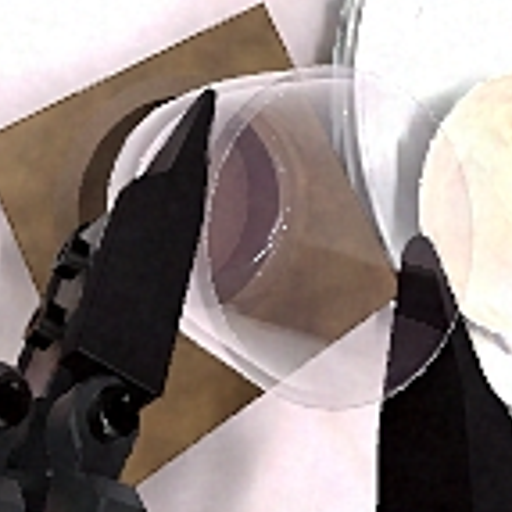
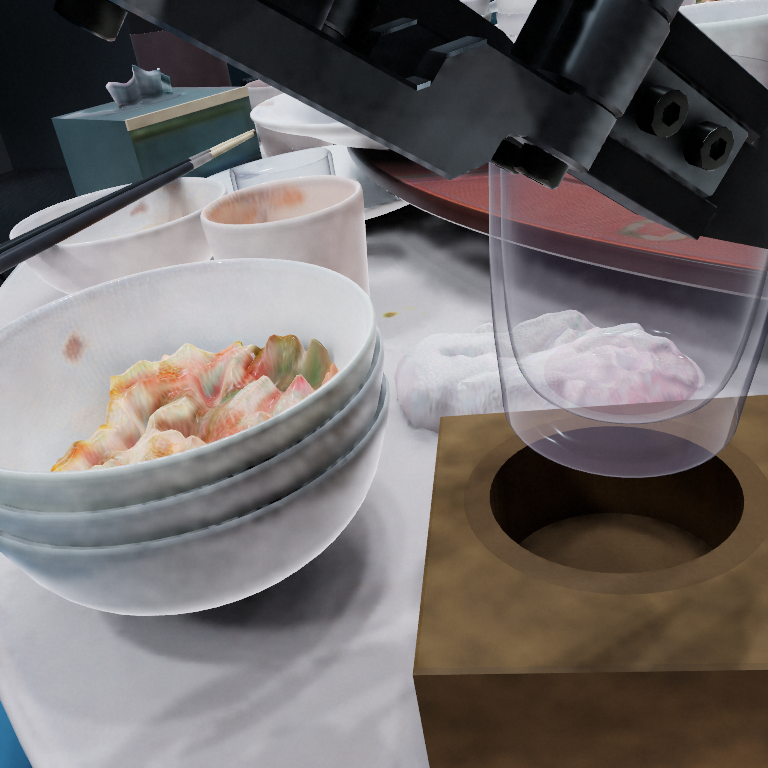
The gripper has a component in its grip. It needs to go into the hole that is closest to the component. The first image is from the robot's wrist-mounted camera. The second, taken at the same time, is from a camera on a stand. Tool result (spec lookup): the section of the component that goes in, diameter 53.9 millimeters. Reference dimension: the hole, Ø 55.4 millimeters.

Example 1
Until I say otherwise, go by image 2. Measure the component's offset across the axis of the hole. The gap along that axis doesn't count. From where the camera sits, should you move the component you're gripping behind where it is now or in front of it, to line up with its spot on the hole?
In front
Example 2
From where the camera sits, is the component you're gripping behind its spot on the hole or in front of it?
Behind
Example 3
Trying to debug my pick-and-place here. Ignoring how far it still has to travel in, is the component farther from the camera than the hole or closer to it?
Farther
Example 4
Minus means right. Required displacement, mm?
1.4 mm
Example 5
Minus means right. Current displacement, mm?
-1.4 mm
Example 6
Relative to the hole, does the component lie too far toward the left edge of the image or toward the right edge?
It lies too far toward the right edge.
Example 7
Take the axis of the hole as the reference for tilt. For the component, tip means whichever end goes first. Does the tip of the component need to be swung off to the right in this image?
Yes.
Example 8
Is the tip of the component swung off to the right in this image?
No.
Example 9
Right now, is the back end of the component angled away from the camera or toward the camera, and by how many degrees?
Toward the camera, 3 degrees
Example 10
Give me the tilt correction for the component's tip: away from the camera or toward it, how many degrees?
Toward the camera, 3°
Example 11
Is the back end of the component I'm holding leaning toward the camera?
Yes.
